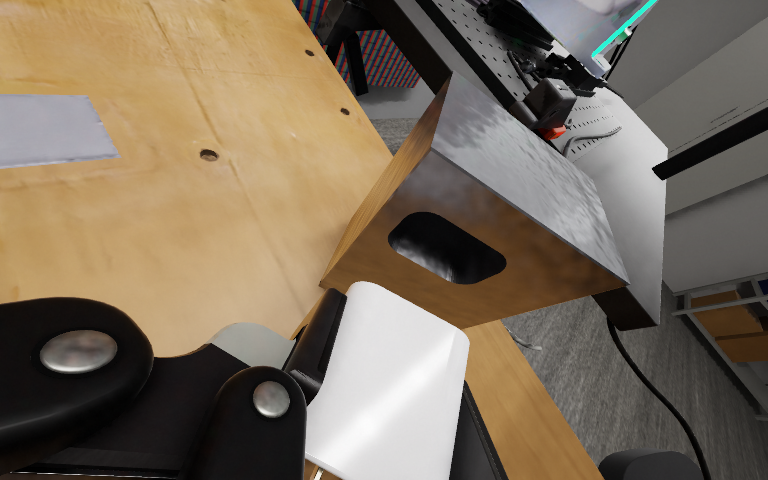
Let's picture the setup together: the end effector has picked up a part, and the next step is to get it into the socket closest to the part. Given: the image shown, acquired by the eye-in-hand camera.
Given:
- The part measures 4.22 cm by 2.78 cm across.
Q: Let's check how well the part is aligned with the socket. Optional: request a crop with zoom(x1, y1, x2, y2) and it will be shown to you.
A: zoom(240, 40, 680, 480)
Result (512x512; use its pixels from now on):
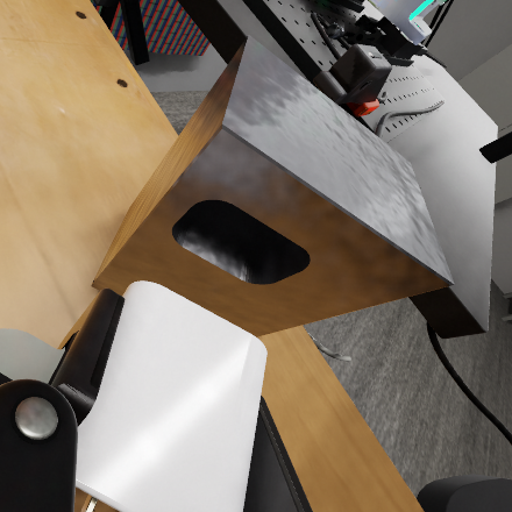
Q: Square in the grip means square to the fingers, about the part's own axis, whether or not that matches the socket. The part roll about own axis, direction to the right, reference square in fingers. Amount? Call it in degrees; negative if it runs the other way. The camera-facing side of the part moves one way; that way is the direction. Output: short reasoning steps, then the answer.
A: Across its leading end, its midline runs from [125, 293] to [253, 363]
Square in the fingers, that would run from [129, 287] to [244, 366]
So it's rolled about 12° to the left
Answer: -12
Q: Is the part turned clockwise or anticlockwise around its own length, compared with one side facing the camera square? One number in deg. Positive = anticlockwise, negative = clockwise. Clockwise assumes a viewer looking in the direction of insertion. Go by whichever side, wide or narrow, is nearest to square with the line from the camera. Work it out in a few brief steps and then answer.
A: Across its leading end, its midline runs from [125, 293] to [253, 363]
Square to the camera, that would run from [123, 300] to [260, 358]
So it's rolled about 12° clockwise
Answer: -12
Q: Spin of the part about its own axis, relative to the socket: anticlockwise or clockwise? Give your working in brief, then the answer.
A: Across its leading end, its midline runs from [125, 293] to [253, 363]
Matched to the socket, that would run from [129, 287] to [244, 366]
So it's rolled about 11° anticlockwise
Answer: Anticlockwise
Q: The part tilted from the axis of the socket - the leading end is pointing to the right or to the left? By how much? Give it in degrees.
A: 6° right
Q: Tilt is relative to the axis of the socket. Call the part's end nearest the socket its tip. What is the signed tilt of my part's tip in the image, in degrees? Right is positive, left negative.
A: 6°
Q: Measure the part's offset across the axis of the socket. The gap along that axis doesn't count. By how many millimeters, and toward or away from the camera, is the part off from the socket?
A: 4.2 mm away from the camera.
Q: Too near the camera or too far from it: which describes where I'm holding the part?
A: Too far from it.
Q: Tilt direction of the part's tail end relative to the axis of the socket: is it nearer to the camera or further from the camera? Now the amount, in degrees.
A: 7° nearer
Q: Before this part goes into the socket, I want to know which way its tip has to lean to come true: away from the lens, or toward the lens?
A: Toward the lens
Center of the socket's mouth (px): [238, 247]
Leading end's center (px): [188, 328]
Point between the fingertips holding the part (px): [163, 364]
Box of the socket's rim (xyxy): [172, 199, 310, 284]
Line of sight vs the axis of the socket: 52°
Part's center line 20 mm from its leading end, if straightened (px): [170, 404]
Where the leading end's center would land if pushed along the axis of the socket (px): [207, 249]
